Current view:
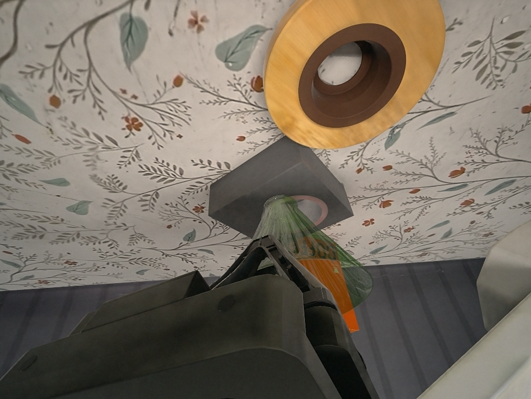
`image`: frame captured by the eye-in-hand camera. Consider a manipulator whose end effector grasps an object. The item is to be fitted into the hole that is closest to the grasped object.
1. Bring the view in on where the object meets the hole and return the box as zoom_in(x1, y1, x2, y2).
zoom_in(200, 130, 350, 280)
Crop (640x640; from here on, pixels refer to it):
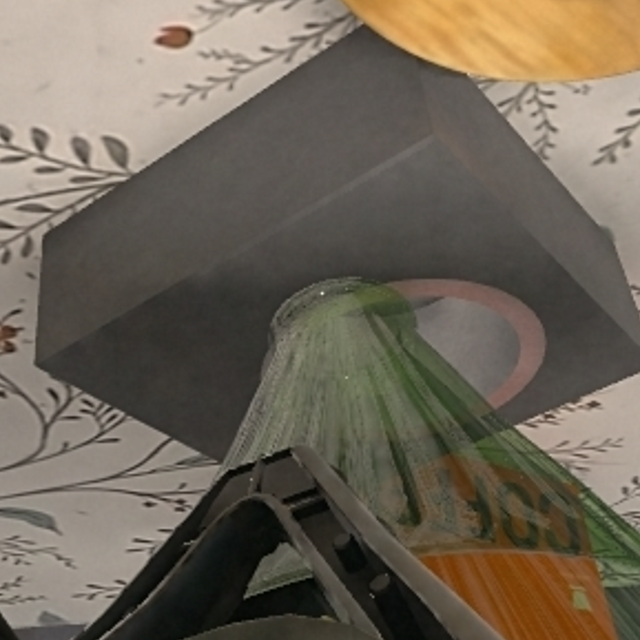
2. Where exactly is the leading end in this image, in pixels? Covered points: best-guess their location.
[342, 329]
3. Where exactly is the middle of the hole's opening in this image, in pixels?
[402, 368]
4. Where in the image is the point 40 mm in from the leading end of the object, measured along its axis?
[371, 494]
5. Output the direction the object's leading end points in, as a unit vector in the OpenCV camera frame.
[-0.08, -0.70, 0.71]
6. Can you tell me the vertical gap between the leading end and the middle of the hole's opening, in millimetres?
3.3 mm
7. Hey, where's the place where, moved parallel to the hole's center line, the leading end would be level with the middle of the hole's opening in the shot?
[340, 316]
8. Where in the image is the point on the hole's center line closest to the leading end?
[405, 380]
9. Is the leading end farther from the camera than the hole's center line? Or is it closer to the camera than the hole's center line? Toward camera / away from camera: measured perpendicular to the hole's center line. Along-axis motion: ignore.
closer
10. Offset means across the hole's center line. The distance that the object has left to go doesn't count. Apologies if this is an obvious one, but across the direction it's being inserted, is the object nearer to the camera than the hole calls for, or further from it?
nearer
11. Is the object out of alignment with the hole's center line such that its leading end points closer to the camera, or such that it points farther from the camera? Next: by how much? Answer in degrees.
farther, 7.6°
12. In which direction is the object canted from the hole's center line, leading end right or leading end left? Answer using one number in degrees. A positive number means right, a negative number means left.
-1.5
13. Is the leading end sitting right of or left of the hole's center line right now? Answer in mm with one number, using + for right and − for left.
-11.2
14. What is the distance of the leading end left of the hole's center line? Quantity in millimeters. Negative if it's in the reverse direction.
11.2
